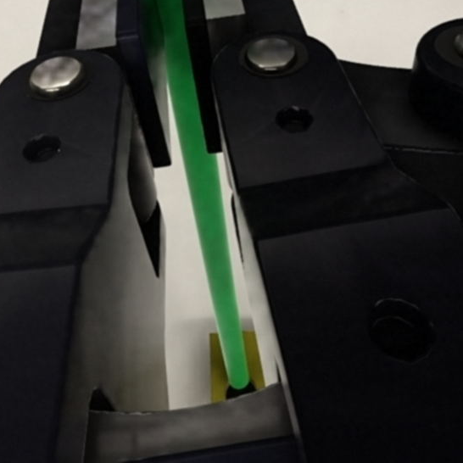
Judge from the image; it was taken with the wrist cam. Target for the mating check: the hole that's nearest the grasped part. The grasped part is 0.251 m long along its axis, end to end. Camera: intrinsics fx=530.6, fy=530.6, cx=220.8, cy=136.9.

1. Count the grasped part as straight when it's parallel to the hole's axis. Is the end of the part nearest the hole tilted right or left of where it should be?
right
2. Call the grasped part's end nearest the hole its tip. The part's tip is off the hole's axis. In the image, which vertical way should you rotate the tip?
Up
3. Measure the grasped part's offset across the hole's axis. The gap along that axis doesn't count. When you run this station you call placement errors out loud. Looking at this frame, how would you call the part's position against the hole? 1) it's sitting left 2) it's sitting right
1
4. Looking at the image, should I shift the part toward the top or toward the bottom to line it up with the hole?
Shift it toward the bottom of the image.
